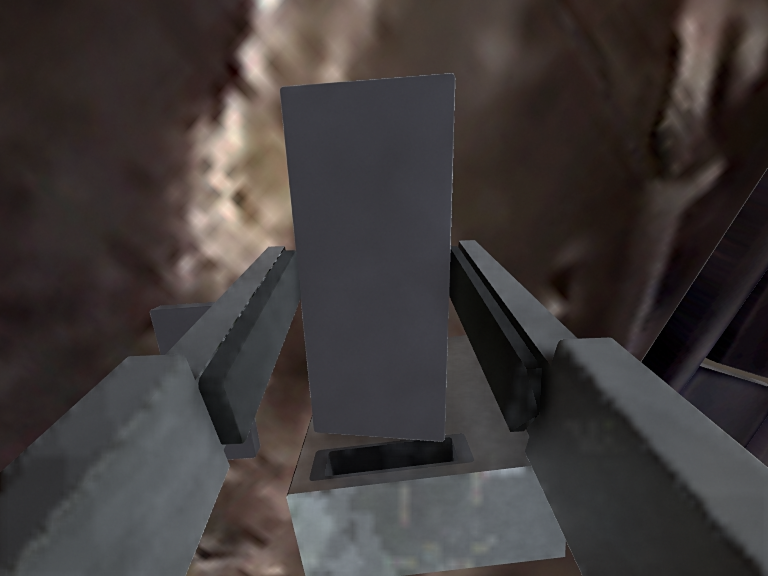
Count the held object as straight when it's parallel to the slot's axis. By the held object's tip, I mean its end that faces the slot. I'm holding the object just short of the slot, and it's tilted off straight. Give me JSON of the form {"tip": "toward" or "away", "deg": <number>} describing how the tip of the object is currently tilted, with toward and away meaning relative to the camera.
{"tip": "away", "deg": 1.5}
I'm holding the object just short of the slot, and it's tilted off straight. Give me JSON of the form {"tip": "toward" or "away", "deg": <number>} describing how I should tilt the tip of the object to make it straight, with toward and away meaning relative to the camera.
{"tip": "toward", "deg": 1.5}
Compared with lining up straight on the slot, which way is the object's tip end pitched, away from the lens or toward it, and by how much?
Away from the lens, 1.5°
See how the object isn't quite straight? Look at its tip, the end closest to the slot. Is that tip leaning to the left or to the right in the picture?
Left
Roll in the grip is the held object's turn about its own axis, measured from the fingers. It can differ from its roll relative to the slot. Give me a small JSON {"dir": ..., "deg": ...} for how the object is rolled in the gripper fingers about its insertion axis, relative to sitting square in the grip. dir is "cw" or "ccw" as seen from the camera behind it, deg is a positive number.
{"dir": "cw", "deg": 9.5}
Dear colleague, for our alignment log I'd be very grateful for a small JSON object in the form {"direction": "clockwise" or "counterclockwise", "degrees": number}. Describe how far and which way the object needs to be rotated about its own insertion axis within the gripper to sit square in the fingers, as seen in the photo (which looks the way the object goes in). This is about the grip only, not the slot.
{"direction": "counterclockwise", "degrees": 9.5}
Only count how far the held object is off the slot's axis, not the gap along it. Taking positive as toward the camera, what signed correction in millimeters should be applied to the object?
+2 mm
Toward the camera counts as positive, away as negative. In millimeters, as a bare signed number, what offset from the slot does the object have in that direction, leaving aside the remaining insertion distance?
-2
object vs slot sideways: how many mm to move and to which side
2 mm, right
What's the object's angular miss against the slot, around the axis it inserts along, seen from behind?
8.9 degrees clockwise
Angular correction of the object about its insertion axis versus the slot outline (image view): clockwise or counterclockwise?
counterclockwise
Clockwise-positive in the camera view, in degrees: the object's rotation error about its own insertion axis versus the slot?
8.9°
